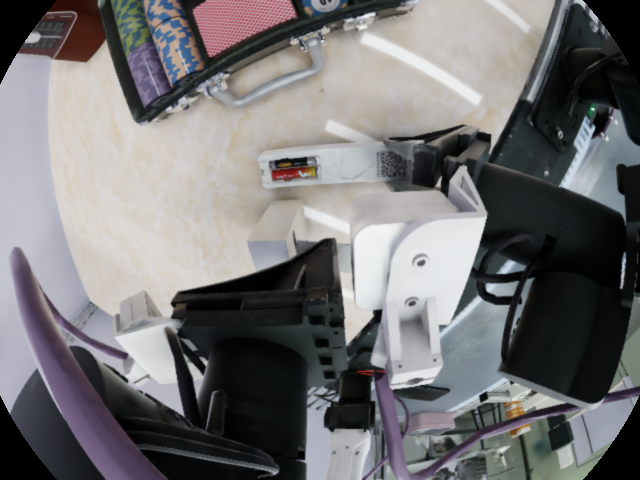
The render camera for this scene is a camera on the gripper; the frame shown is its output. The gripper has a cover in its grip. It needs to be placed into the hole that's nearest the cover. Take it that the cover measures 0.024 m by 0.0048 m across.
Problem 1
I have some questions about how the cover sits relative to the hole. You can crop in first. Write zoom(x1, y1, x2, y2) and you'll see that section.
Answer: zoom(250, 190, 360, 300)
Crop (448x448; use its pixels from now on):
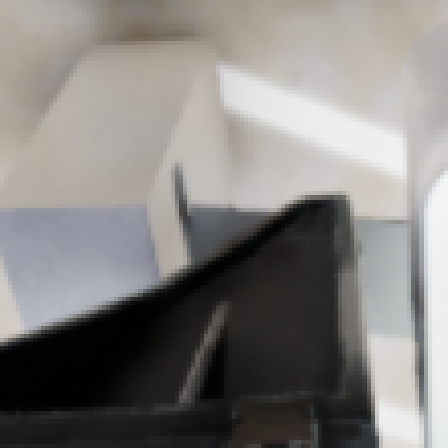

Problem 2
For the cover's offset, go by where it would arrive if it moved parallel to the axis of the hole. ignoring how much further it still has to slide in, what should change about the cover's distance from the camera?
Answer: make it farther

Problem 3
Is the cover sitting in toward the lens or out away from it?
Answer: in

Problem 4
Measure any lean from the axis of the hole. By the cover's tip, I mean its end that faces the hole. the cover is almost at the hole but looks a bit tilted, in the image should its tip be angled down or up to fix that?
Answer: its tip should be angled down.

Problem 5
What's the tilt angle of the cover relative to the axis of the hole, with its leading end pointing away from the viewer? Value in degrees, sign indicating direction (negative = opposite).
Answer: 11

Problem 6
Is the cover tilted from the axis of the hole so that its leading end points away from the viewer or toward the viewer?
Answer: away

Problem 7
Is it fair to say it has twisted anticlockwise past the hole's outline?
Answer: No

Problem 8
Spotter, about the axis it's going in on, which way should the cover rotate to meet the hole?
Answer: Counterclockwise

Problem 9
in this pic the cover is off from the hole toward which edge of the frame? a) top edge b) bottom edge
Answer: b

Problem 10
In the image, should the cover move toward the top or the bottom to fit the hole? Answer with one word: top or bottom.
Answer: top

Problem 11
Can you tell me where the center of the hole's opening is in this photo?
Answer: [185, 216]

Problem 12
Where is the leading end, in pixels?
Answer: [194, 256]

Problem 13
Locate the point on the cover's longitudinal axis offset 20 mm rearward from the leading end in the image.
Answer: [281, 265]

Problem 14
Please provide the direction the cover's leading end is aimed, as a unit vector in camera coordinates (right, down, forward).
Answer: [-0.94, -0.07, 0.34]

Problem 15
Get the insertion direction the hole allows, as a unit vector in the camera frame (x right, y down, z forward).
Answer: [-0.99, 0.03, 0.15]

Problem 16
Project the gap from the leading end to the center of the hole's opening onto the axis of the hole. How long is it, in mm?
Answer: 6.0 mm

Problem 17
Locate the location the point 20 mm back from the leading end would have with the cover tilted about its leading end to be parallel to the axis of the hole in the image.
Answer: [286, 255]

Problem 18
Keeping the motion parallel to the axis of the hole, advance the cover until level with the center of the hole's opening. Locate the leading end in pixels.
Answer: [167, 257]
